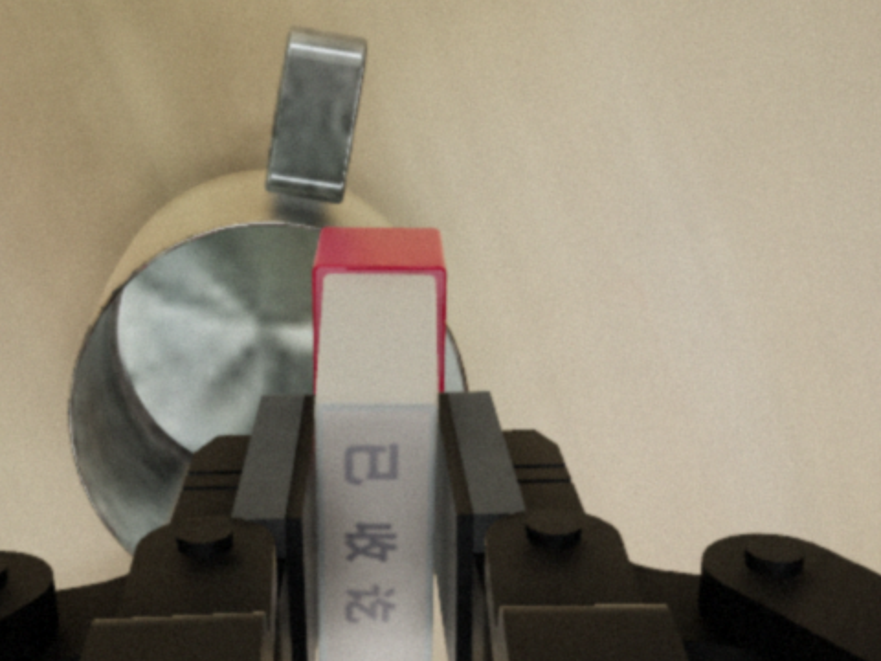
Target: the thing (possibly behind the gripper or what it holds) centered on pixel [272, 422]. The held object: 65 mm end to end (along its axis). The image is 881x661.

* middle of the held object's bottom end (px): (380, 349)
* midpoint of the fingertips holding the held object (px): (378, 492)
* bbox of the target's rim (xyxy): [73, 227, 465, 603]
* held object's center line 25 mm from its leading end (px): (378, 409)
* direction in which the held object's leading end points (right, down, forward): [-0.03, -0.37, 0.93]
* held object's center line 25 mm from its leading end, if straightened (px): (395, 384)
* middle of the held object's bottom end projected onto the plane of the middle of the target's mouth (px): (378, 345)
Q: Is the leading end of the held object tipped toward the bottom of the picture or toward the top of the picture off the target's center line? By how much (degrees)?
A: up, 8 degrees
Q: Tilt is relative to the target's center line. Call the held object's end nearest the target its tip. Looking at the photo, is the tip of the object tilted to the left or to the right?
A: To the right.
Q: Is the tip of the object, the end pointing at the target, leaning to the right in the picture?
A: Yes
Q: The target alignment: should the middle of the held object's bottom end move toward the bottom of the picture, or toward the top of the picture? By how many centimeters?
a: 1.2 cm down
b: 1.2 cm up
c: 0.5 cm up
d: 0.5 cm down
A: a
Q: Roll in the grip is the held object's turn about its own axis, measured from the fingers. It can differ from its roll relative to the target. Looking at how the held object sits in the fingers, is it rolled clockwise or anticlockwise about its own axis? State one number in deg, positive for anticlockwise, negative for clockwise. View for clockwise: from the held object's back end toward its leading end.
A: -1
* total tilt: 10 degrees
